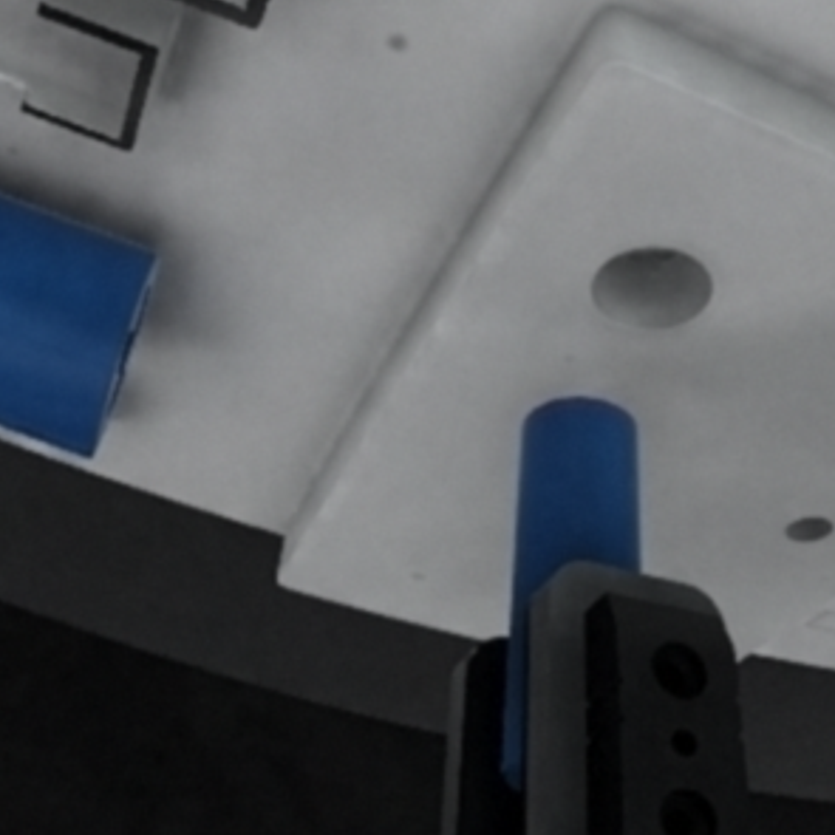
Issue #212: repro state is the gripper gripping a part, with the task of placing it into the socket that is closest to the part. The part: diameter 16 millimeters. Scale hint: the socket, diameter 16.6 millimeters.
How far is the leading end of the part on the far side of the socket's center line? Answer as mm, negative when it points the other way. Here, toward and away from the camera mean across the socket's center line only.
+9.7
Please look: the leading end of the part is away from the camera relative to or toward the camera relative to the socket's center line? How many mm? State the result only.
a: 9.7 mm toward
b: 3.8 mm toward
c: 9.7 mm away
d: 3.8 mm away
c
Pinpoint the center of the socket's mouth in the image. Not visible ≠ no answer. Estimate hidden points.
(651, 291)
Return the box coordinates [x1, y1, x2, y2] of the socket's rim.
[592, 248, 711, 330]
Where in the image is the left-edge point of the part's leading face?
(521, 430)
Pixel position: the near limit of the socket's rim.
(653, 248)
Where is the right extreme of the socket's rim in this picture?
(712, 290)
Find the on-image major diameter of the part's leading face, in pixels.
117 px
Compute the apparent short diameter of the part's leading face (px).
69 px
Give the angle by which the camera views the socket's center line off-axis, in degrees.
47.0 degrees
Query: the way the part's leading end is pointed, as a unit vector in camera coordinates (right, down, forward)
[0.02, -0.68, 0.73]
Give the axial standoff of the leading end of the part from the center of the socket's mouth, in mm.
16.8 mm
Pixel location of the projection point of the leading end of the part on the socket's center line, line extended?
(654, 386)
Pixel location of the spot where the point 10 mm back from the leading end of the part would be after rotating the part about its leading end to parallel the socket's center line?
(577, 491)
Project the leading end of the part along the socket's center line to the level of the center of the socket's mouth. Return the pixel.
(582, 336)
